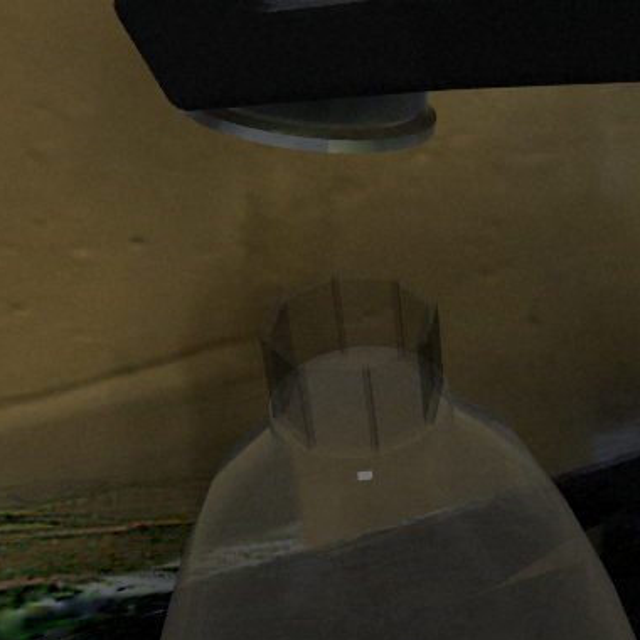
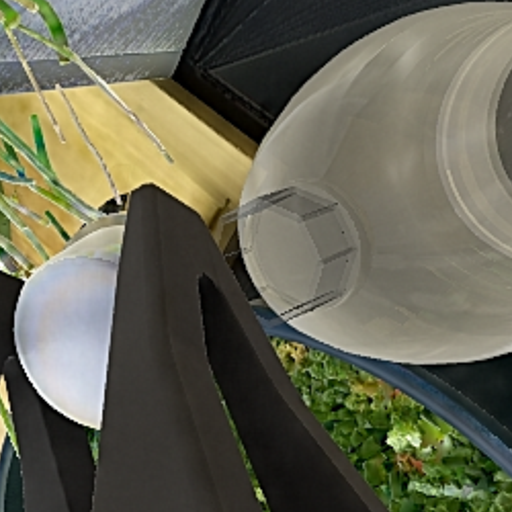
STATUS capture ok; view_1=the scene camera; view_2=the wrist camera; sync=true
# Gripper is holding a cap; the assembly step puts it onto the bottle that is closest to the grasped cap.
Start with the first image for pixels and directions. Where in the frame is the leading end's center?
[305, 110]

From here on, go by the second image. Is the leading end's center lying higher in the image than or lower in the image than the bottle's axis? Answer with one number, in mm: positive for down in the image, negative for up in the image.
-1.1

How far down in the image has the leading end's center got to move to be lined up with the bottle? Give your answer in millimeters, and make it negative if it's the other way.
1.1

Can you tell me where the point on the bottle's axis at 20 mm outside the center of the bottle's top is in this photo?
[204, 287]

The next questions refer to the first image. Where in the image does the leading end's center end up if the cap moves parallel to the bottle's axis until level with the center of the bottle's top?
[335, 332]

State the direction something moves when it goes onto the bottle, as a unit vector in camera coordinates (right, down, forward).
[0.10, 0.82, 0.57]

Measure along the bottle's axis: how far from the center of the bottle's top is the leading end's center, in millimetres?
33.6 mm

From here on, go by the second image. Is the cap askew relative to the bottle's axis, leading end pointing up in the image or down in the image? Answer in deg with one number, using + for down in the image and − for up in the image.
-10

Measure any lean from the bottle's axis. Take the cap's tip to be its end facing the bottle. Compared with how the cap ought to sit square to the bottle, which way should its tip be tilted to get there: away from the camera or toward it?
Toward it

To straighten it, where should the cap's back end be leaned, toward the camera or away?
It should be leaned away from the camera.

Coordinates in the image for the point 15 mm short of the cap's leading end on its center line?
[103, 339]

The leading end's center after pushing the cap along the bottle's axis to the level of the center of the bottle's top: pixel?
[248, 263]

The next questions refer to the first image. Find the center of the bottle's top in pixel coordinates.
[349, 319]

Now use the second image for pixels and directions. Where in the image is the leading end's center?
[141, 305]

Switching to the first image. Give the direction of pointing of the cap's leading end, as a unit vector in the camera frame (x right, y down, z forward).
[-0.13, 0.89, 0.43]

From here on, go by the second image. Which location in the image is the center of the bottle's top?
[263, 263]

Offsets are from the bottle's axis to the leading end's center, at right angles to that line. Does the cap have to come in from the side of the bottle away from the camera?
Yes

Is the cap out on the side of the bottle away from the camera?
Yes

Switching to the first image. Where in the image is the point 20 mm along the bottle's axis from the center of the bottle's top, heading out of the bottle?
[333, 194]

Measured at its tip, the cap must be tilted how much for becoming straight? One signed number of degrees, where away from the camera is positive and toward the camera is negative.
+8°

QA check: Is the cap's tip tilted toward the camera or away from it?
The tip is tilted 8° toward the camera.
